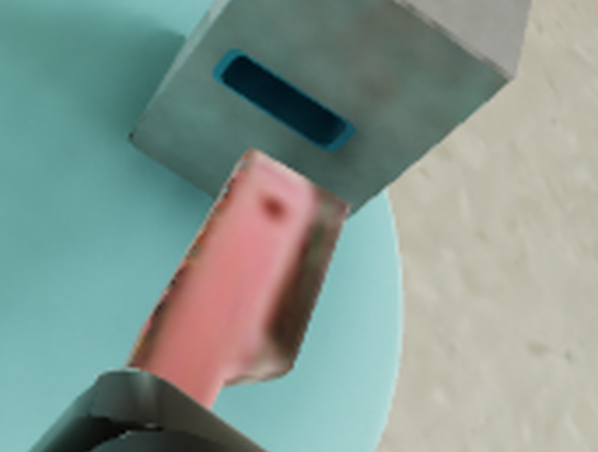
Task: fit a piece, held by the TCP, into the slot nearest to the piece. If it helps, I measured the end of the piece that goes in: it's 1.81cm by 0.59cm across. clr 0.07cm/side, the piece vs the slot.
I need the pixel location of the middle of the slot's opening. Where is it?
[283, 102]
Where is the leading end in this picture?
[296, 180]
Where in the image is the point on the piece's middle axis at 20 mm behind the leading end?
[254, 280]
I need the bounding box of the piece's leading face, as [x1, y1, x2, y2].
[241, 142, 350, 217]
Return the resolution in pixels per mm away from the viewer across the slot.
4.6
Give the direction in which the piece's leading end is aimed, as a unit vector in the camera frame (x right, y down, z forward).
[0.36, -0.59, 0.72]
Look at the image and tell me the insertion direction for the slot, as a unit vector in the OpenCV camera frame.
[0.38, -0.65, 0.66]
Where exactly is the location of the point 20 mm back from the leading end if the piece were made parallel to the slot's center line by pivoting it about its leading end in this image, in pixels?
[250, 286]
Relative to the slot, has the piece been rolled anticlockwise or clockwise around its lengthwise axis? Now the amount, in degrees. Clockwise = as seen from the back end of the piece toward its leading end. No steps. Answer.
1° anticlockwise
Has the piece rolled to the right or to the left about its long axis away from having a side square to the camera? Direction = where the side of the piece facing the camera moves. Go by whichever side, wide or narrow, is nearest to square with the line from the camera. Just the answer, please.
right
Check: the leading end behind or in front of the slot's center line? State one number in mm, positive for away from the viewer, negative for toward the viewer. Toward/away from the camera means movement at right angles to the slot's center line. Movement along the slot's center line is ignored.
7.0
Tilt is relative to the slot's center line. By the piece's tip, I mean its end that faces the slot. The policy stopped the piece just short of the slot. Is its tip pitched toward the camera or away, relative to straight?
Its tip is pitched away from the camera.
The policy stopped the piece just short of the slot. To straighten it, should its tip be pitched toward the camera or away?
Its tip should be pitched toward the camera.
